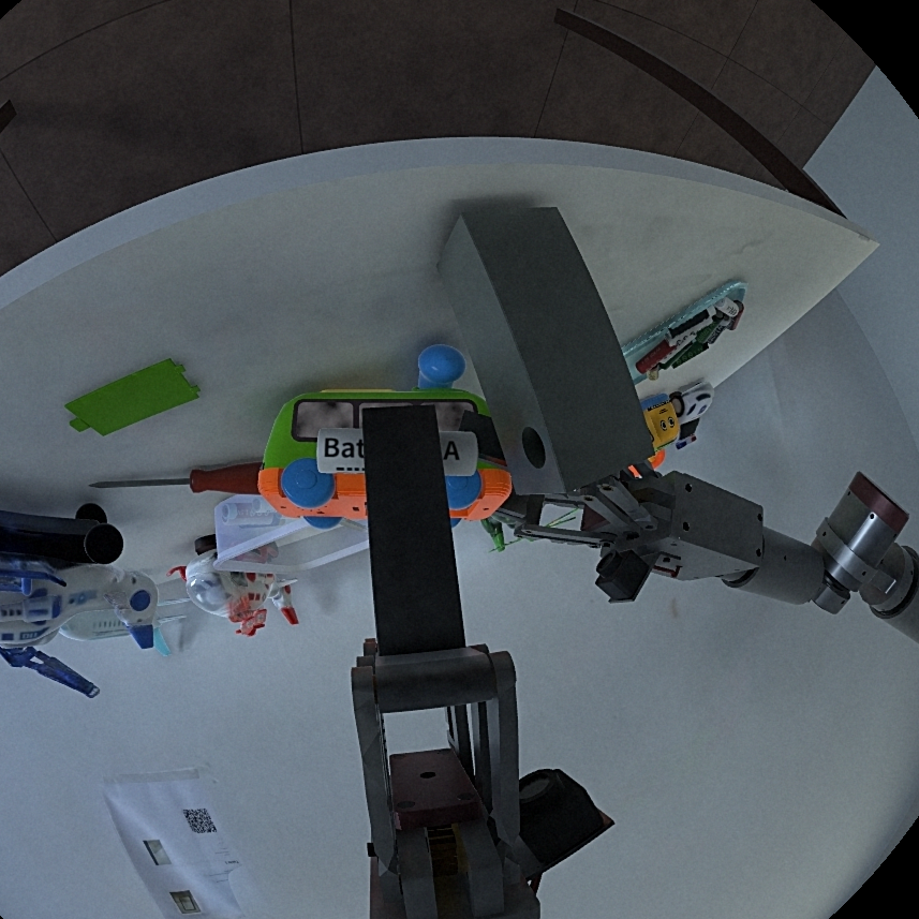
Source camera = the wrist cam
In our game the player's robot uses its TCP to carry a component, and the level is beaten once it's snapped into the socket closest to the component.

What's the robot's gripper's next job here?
Swing the component's tail end 19.1° down in the image and 5.1° towards the camera, pivoting on its leading end. Move the component 4 mm down in the image and 3 mm away from the camera. Then push it straight in.
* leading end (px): x=476, y=454
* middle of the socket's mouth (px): x=533, y=447
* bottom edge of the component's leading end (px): x=476, y=475
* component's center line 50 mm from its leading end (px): x=319, y=450
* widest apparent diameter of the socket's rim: 44 px
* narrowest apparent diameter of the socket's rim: 20 px
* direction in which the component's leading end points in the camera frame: [0.99, 0.02, 0.10]
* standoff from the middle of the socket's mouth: 22 mm
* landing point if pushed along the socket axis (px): x=533, y=435
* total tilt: 19.8°
